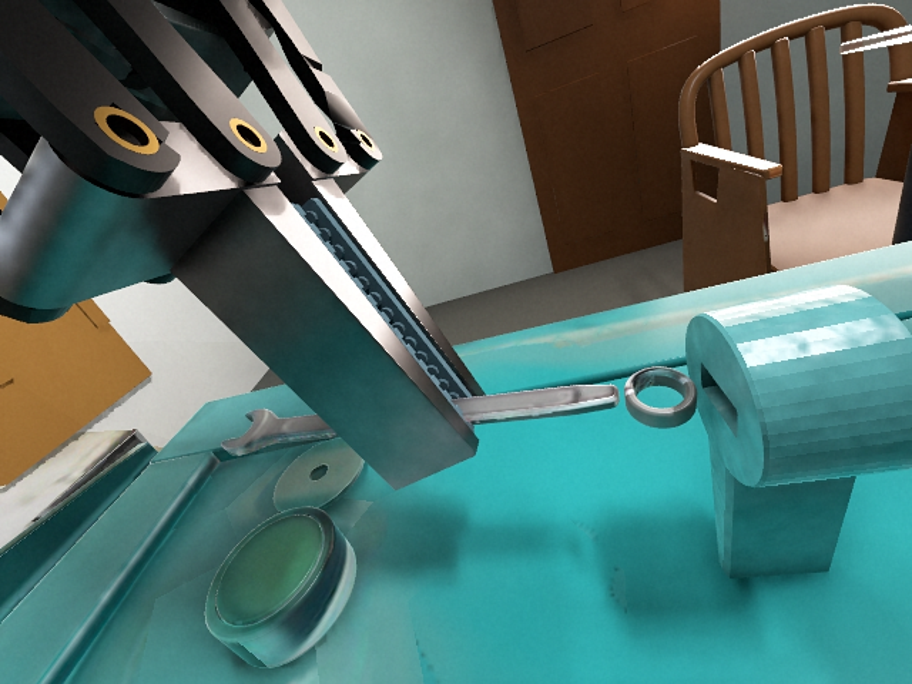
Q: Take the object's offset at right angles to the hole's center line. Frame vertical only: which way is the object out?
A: Toward the top
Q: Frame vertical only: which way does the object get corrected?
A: Toward the bottom
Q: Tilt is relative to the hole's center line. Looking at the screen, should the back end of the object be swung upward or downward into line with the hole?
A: downward
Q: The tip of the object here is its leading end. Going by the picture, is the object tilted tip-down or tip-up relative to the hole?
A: tip-down
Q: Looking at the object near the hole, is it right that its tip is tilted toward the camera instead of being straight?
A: Yes
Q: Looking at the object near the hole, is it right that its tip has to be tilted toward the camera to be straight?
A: No
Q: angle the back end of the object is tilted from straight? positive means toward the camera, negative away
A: -2°
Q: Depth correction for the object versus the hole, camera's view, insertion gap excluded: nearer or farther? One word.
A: nearer
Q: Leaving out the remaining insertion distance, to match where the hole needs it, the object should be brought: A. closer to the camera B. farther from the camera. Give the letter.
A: A
